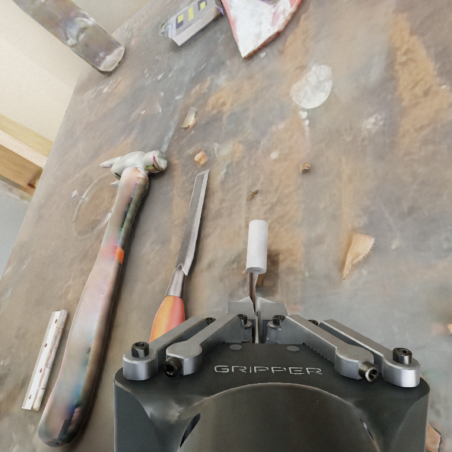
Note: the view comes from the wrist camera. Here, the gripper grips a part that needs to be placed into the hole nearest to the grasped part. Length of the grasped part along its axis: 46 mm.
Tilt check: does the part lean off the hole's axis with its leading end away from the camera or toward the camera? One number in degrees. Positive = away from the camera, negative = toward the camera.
1
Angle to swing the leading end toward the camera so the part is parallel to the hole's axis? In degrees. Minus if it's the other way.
1
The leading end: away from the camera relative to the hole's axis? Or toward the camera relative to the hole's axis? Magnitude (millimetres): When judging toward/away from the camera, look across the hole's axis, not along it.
5 mm toward
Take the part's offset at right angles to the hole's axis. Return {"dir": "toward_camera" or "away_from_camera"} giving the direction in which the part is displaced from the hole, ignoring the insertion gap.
{"dir": "toward_camera"}
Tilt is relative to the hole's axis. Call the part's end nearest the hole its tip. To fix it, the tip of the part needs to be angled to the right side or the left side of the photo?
It needs to be angled to the right side.
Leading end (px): x=251, y=272
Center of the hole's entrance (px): x=256, y=270
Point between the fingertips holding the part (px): x=252, y=298
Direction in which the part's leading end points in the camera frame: [0.02, -0.88, 0.48]
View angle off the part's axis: 68°
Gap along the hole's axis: 4 mm
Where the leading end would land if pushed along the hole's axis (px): x=251, y=267
